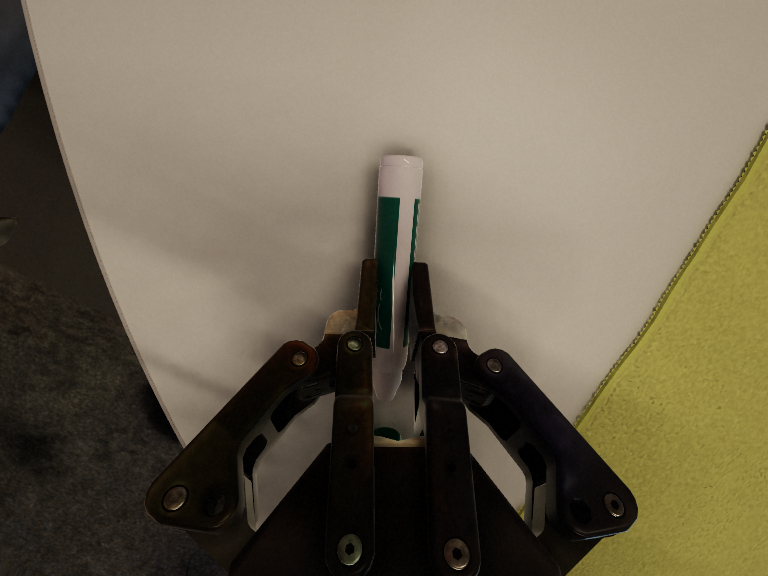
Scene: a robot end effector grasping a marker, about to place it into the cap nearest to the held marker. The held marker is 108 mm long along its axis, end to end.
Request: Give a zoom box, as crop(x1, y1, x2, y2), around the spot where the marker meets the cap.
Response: crop(270, 290, 490, 510)
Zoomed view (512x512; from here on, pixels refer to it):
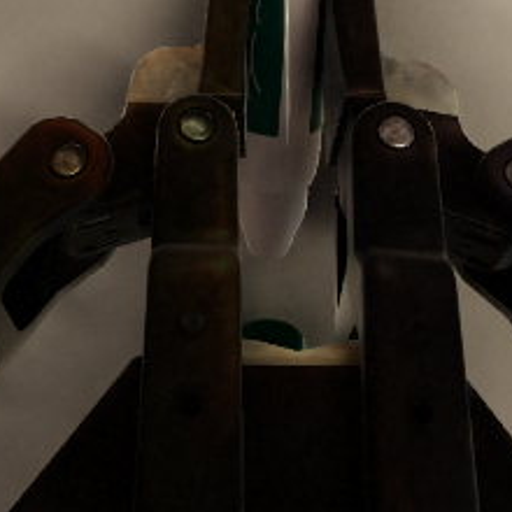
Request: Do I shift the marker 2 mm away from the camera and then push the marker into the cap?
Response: Not yet. Tilt the marker's tail end 3° left, pivoting on its leading end. Then make that move, and guide it straight in.
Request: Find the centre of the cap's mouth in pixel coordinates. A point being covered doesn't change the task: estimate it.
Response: [267, 341]
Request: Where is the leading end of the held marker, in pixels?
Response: [267, 249]
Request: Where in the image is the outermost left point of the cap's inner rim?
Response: [232, 340]
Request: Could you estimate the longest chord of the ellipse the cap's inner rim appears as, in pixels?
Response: 69 px
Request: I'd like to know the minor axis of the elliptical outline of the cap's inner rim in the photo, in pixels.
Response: 43 px
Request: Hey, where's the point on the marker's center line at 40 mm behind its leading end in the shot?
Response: [280, 63]
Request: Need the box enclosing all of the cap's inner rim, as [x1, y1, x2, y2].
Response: [232, 320, 301, 363]
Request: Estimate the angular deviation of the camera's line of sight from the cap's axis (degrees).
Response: 55°
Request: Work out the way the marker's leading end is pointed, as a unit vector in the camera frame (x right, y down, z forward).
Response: [-0.06, 0.97, 0.24]
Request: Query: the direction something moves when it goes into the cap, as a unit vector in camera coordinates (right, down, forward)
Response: [0.00, 0.97, 0.22]
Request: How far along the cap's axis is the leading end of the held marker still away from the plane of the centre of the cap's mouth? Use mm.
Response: 22 mm
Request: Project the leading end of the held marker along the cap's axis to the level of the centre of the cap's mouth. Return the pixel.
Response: [267, 345]
